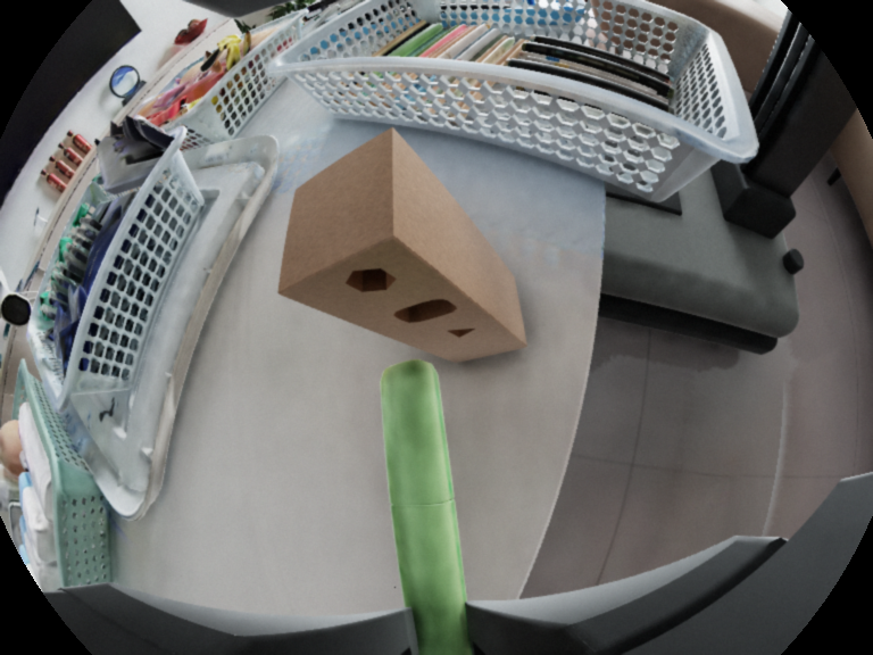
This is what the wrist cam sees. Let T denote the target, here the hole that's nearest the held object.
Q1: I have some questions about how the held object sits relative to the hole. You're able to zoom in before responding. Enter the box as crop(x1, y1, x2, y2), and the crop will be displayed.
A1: crop(200, 250, 600, 650)
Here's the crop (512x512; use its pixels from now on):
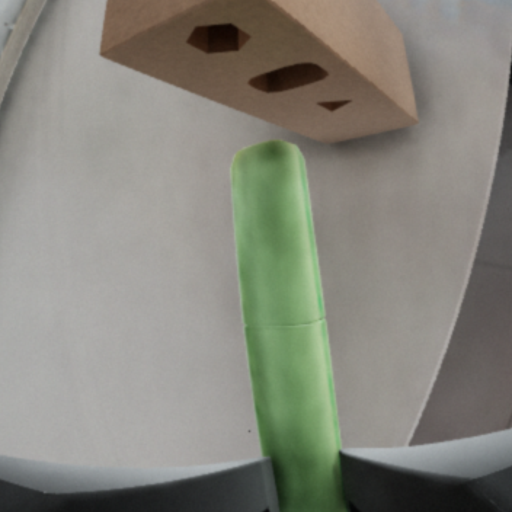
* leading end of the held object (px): (265,146)
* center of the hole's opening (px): (287,78)
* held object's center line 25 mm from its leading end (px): (276,262)
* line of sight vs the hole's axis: 68 degrees
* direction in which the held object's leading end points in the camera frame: [-0.11, -0.92, 0.38]
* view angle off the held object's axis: 74 degrees
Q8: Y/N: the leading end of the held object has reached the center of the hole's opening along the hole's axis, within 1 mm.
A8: no
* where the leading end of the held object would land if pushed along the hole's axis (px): (261,80)
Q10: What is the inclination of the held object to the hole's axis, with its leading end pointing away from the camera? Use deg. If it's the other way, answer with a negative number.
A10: 3
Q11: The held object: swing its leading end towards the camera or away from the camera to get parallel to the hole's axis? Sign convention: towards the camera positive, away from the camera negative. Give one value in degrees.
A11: 3
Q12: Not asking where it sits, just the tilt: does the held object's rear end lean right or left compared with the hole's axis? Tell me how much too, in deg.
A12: 2 degrees right
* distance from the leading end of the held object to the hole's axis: 6.1 mm
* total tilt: 3 degrees
